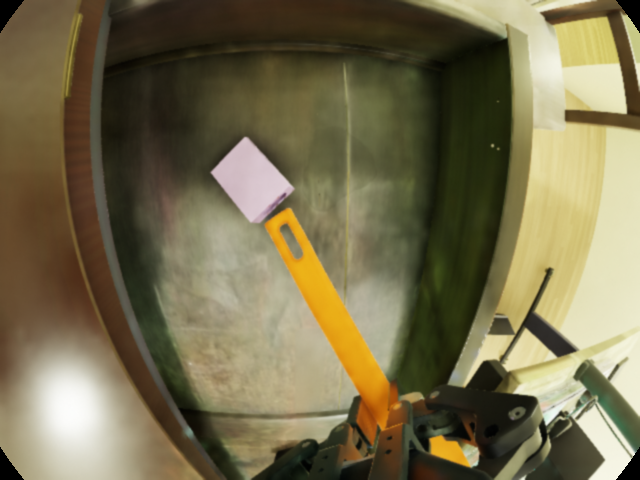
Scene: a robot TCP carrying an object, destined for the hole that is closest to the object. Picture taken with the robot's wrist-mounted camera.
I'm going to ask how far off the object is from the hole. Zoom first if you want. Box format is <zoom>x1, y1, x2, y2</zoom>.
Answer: <zoom>220, 170, 360, 310</zoom>
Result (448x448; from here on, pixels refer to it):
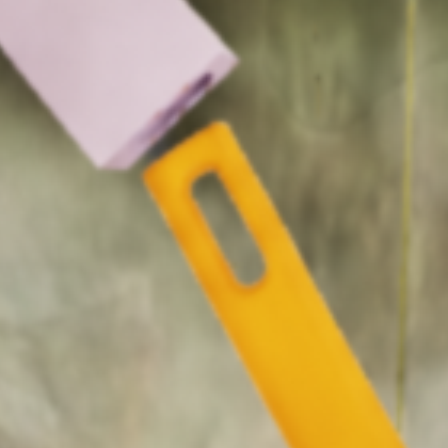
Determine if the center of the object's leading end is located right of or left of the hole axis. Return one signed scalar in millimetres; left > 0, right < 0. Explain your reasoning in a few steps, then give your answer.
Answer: Leading end at x=181, y=145, hole at x=174, y=109
Gap along the axis ≈ 7.2 mm
Pushed straight in, it lands at x=159, y=120
Its miss has a component of 18.7 px left
Scale that way ≈ 4.76 px/mm
Offset = 18.7 / 4.76 = 3.9 mm
Answer: 3.9
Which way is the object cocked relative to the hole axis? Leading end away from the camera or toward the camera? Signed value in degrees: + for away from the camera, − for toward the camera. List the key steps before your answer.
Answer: If it were straight, the object would be seen about 76° from end-on
It's seen about 68° from end-on
Its rear end leans 76 - 68 = 8° toward the camera, so its leading end points away from the camera
Answer: 8
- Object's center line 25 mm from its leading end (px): x=236, y=248
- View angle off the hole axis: 73°
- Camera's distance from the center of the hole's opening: 17.8 cm
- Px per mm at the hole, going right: 4.7
